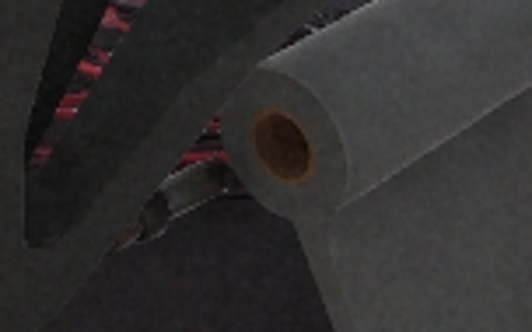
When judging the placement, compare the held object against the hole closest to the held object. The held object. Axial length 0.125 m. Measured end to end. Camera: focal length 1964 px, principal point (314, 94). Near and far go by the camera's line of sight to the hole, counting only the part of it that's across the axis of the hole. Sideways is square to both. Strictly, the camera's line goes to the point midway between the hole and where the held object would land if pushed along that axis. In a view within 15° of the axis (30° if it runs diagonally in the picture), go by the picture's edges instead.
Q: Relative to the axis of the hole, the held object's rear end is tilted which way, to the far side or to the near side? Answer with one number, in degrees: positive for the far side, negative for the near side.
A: -5
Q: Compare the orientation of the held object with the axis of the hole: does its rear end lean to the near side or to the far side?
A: Near side
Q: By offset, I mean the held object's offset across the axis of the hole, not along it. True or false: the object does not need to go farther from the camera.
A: True
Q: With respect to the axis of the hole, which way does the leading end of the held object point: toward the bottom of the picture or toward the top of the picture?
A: Down
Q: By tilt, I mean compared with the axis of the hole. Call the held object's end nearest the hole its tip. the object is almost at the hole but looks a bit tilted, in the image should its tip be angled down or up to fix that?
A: its tip should be angled up.
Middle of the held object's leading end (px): (223, 171)
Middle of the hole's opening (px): (281, 146)
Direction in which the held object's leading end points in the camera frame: [0.61, -0.29, 0.74]
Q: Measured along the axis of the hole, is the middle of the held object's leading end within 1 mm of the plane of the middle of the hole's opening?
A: Yes
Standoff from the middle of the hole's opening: 0.4 mm
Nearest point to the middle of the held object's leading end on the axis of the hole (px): (279, 148)
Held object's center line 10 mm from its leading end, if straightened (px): (157, 210)
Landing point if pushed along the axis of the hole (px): (225, 169)
